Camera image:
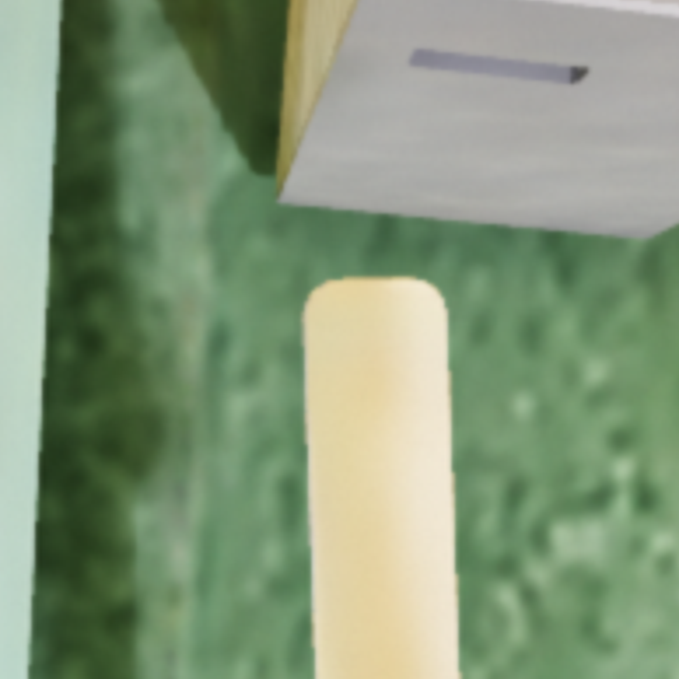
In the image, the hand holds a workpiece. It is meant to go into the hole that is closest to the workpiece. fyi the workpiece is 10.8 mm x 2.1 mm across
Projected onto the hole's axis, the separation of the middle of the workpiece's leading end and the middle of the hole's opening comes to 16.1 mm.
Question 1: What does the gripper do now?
Swing the workpiece's tail end 6 deg left, pivoting on its leading end. Move the workpiece 8.2 mm right and 2.3 mm toward the camera. Then guide it straight in.
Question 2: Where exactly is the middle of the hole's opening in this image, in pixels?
x=497, y=67
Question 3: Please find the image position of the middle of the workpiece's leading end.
x=373, y=280
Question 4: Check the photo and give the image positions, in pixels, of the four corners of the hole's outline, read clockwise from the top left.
x=415, y=48, x=592, y=68, x=575, y=84, x=405, y=65
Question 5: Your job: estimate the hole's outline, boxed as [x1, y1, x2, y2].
[405, 48, 592, 84]
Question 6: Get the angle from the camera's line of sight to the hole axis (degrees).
74 deg
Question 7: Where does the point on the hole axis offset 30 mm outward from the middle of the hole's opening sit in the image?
x=468, y=470
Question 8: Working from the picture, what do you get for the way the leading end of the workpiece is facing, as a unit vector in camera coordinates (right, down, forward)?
[-0.03, -1.00, 0.00]
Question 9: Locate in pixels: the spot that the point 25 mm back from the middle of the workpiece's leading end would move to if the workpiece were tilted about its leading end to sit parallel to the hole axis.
x=349, y=608
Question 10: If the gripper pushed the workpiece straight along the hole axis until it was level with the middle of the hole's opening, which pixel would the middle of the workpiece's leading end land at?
x=388, y=68
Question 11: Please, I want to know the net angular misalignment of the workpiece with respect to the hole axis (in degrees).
6 deg
